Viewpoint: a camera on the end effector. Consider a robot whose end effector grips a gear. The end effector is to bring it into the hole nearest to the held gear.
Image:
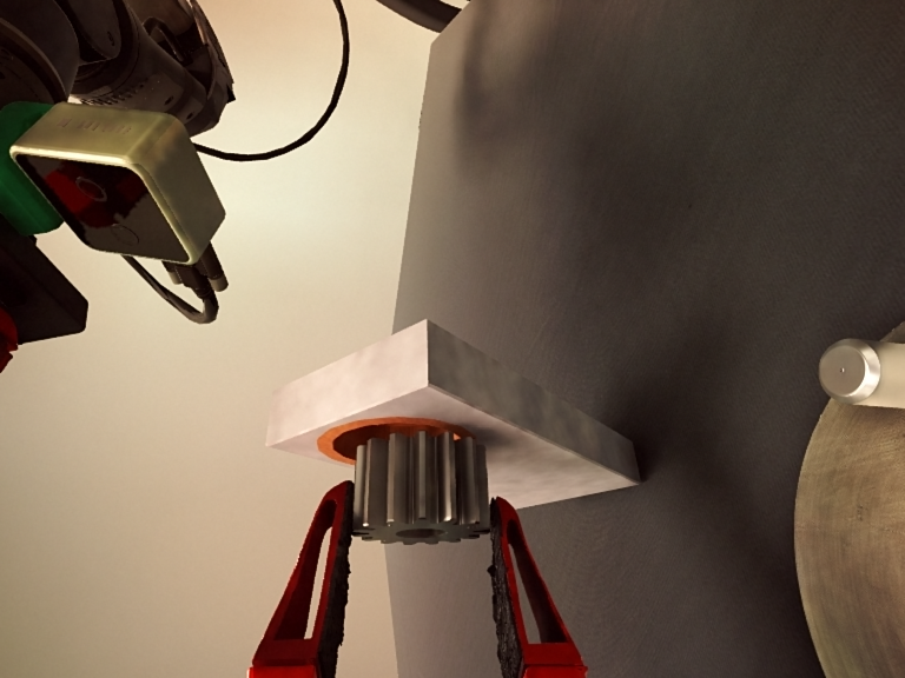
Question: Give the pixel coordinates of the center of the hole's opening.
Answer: [398, 446]
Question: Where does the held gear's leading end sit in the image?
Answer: [421, 452]
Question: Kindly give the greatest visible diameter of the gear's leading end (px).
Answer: 130 px
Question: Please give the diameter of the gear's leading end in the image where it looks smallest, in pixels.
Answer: 41 px
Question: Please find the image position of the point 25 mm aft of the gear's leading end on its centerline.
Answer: [421, 532]
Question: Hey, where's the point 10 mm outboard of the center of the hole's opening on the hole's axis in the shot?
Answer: [397, 475]
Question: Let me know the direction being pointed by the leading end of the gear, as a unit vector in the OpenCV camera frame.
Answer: [-0.03, -0.87, 0.50]
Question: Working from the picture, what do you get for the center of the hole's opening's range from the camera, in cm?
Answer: 18.6 cm
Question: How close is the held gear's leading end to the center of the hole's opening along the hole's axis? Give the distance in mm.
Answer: 4.2 mm
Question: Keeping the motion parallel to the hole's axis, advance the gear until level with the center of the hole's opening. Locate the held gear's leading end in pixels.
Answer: [421, 439]
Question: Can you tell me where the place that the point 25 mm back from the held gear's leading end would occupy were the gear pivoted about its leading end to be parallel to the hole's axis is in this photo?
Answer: [422, 532]
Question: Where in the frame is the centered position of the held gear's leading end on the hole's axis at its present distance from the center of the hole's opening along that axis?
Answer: [397, 458]
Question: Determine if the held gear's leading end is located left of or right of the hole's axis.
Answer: Right
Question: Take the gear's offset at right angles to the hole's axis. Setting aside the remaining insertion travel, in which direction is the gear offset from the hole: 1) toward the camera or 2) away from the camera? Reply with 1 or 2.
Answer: 1
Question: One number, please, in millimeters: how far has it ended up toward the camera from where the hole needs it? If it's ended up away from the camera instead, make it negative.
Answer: +6.1 mm
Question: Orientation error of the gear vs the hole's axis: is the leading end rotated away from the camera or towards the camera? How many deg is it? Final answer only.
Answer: 0.0 deg
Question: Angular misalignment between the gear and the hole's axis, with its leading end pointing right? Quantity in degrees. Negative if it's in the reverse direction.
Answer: 0.6
